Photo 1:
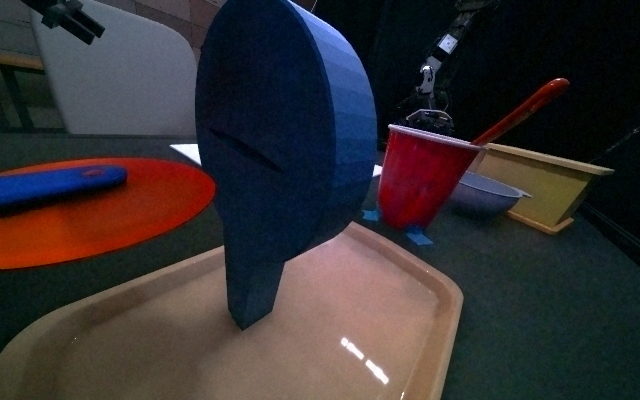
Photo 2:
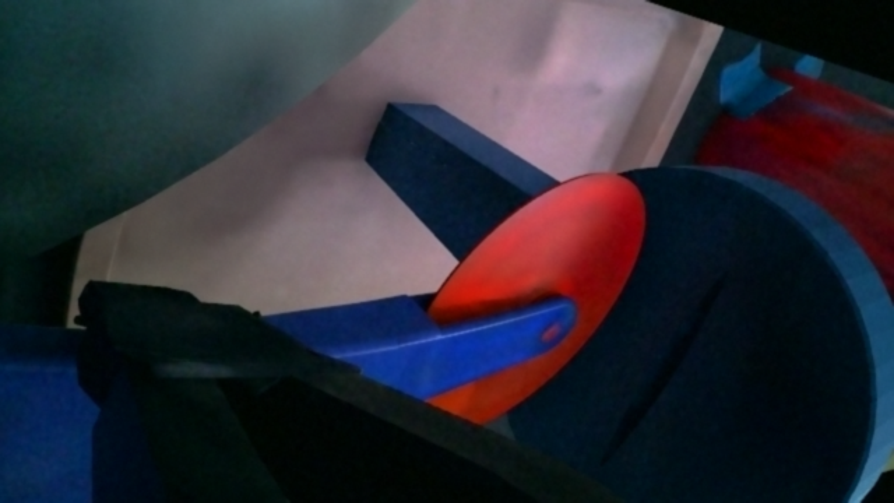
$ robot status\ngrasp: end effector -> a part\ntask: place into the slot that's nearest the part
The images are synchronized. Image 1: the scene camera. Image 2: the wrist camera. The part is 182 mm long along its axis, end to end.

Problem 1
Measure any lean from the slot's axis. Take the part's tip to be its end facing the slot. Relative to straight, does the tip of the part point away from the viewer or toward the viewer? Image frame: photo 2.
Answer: toward

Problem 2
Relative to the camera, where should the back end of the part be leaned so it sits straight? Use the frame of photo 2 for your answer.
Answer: Toward the camera

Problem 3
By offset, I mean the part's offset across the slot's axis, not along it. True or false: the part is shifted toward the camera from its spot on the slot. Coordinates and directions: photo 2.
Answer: False

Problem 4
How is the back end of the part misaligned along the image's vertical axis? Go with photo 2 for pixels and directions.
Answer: Tilted up

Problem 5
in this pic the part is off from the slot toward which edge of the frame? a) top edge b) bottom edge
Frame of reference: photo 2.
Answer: a

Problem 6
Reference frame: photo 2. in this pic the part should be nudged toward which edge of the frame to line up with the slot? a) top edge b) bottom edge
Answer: b

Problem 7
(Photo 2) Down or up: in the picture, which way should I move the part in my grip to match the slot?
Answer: down
